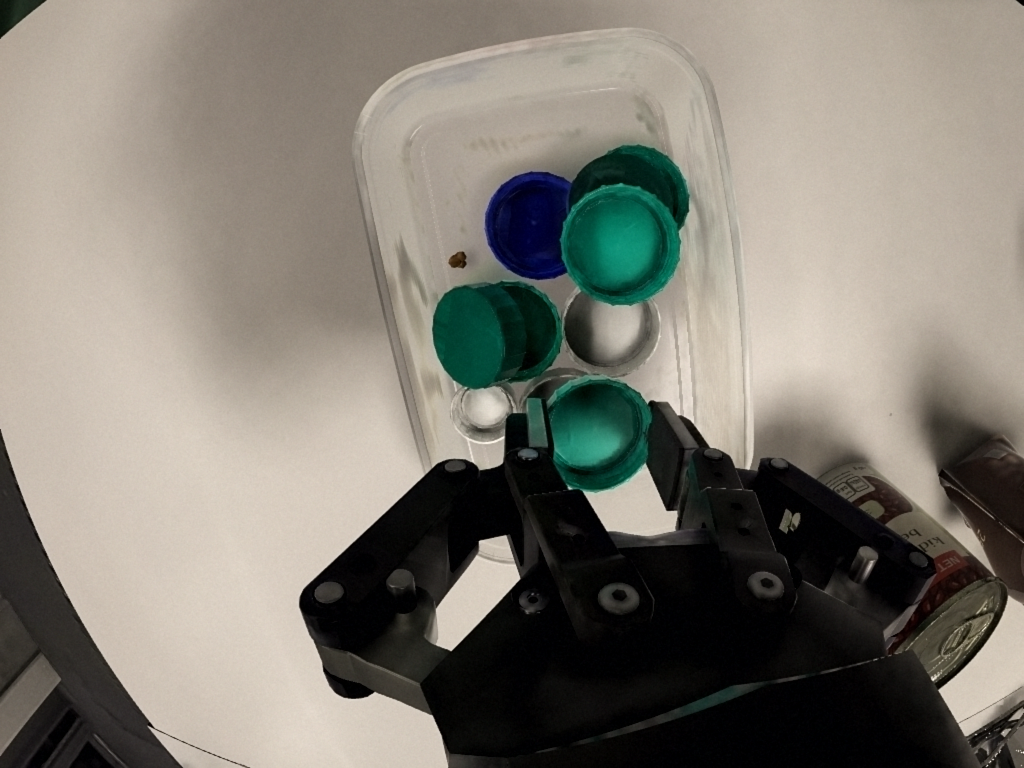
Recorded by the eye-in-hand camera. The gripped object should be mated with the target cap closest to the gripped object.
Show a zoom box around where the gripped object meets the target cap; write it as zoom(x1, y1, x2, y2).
zoom(440, 320, 680, 560)
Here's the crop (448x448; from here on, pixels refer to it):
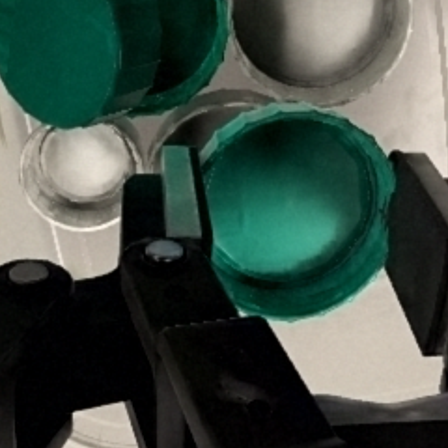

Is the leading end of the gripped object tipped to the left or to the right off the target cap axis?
left

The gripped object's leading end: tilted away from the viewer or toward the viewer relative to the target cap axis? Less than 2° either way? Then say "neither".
away

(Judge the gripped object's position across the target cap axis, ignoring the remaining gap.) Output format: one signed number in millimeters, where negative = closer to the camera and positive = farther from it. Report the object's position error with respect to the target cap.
-4

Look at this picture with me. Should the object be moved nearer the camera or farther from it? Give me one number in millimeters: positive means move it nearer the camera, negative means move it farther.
-4 mm

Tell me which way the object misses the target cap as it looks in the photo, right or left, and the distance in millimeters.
Right, 10 millimeters

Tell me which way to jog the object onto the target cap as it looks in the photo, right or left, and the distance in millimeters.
Left, 10 millimeters
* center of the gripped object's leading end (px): (284, 200)
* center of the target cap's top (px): (233, 188)
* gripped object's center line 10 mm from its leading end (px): (293, 217)
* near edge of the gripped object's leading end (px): (264, 101)
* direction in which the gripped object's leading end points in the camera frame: [0.00, -0.23, 0.97]
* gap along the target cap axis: 21 mm
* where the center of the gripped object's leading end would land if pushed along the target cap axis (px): (274, 163)
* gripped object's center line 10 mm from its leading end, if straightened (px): (290, 221)
